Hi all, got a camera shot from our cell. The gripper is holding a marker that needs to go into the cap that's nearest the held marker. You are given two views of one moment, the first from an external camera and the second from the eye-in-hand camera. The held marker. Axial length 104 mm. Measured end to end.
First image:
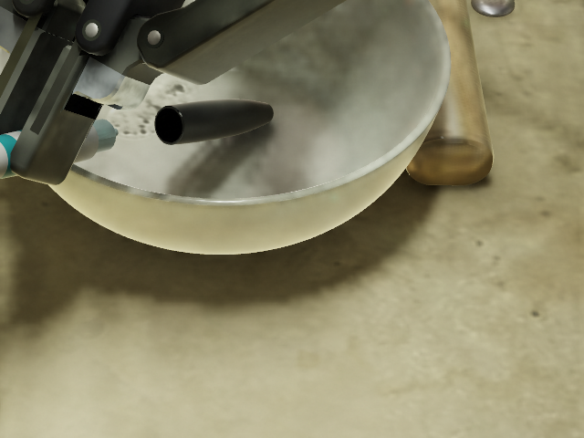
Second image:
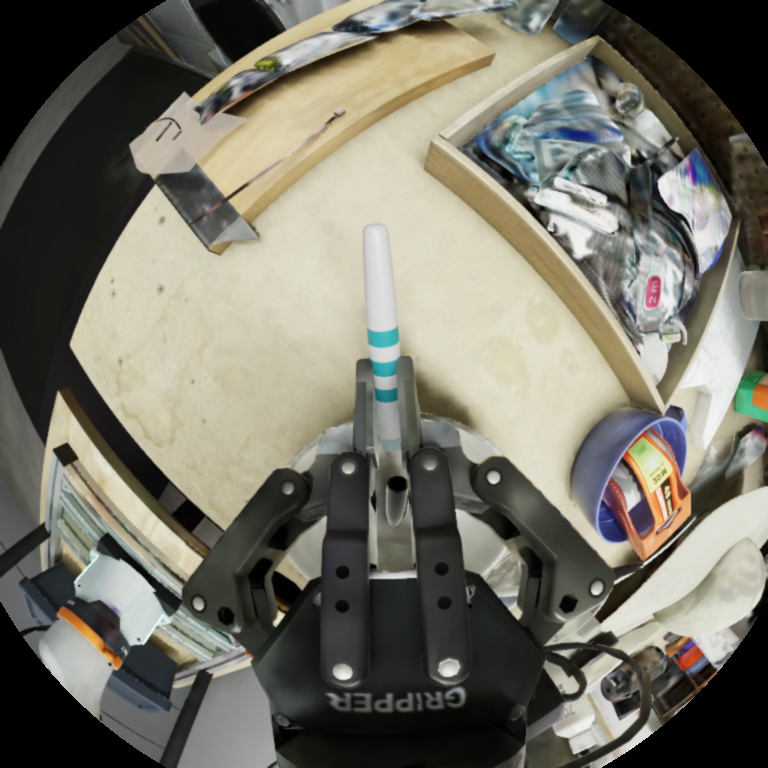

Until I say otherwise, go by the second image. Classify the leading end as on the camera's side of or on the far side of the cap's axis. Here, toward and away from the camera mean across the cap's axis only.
Camera's side
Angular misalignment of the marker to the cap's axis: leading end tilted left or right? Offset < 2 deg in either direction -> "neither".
Right
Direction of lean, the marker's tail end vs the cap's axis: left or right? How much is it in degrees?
5 deg left
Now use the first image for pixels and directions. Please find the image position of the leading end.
[116, 132]
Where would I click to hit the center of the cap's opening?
[168, 125]
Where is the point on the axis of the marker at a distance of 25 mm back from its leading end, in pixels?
[63, 143]
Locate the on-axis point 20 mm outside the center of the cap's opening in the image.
[126, 131]
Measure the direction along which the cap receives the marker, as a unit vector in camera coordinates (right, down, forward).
[0.59, -0.12, 0.80]
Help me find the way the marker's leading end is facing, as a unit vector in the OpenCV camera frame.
[0.53, -0.17, 0.83]
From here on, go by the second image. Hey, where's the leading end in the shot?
[391, 453]
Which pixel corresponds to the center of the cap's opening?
[397, 483]
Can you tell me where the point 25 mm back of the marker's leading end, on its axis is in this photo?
[389, 416]
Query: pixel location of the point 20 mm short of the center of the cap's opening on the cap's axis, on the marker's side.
[399, 462]
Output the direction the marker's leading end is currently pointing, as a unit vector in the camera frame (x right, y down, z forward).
[0.07, 0.80, 0.60]
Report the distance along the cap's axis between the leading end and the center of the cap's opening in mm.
30.4 mm
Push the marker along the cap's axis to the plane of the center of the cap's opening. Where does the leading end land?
[390, 487]
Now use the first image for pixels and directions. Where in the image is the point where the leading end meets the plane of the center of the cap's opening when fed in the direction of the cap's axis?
[181, 123]
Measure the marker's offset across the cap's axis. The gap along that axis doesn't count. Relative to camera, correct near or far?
Far
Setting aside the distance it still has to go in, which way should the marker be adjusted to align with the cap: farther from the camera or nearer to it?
Farther
